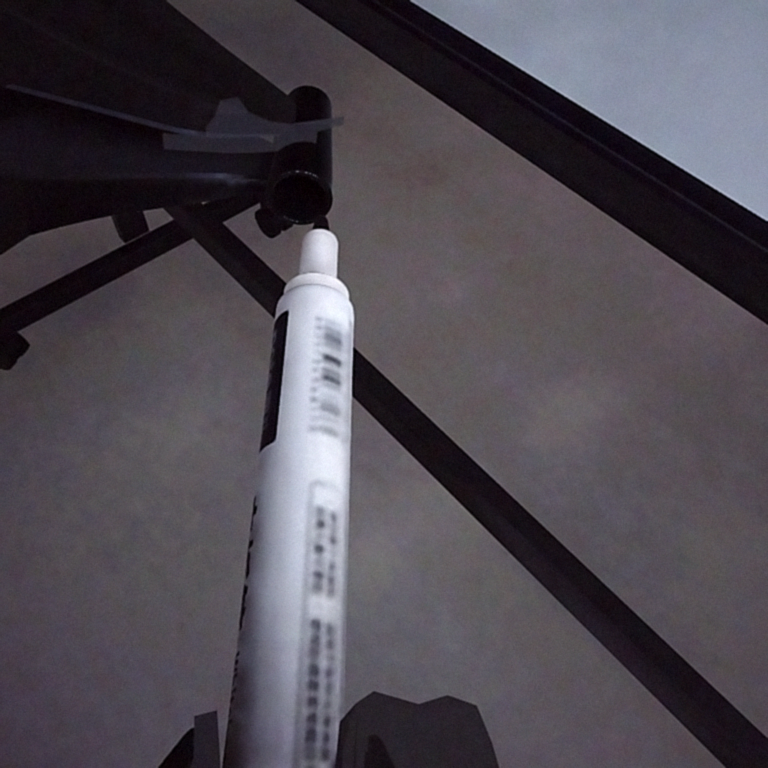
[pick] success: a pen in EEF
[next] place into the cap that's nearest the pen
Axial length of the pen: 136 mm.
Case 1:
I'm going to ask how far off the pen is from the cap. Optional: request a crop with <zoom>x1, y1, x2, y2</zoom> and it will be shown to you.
<zoom>190, 150, 390, 350</zoom>
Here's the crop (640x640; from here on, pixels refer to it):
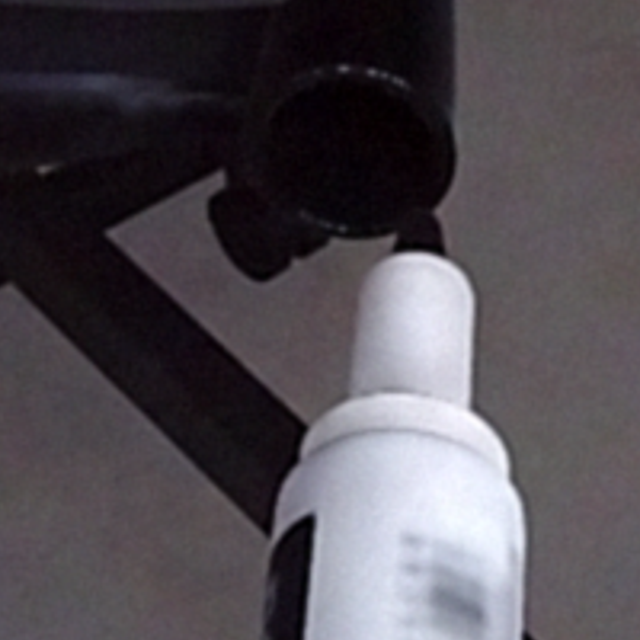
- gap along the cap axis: 3.0 mm
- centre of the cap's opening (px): (349, 157)
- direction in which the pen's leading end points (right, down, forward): [0.00, -0.81, 0.58]
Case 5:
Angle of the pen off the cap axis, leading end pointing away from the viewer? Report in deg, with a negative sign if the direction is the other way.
-3
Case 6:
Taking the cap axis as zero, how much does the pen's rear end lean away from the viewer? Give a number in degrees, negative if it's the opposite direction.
3
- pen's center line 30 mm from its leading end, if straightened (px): (402, 537)
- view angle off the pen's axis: 42°
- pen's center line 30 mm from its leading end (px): (397, 554)
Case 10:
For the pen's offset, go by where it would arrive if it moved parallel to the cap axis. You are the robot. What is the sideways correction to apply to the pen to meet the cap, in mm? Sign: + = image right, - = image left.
-5.1 mm
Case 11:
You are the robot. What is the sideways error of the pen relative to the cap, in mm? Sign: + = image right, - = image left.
+5.1 mm
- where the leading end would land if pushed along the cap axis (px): (423, 185)
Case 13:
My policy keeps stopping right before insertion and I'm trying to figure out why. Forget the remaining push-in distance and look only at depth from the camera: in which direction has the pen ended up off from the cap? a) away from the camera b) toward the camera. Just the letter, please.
a
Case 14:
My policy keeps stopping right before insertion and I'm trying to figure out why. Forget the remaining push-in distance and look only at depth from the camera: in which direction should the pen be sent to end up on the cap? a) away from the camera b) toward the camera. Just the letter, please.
b
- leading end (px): (422, 213)
